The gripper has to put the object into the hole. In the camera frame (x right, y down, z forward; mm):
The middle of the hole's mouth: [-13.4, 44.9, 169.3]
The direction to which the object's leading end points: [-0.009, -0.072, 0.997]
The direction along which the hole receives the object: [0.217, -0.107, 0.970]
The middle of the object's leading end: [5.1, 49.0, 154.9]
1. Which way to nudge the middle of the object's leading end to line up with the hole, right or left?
left
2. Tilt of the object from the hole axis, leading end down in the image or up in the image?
down
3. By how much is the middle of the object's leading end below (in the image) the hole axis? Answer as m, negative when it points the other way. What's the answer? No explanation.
0.0025
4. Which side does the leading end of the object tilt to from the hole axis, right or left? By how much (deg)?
left, 13 degrees
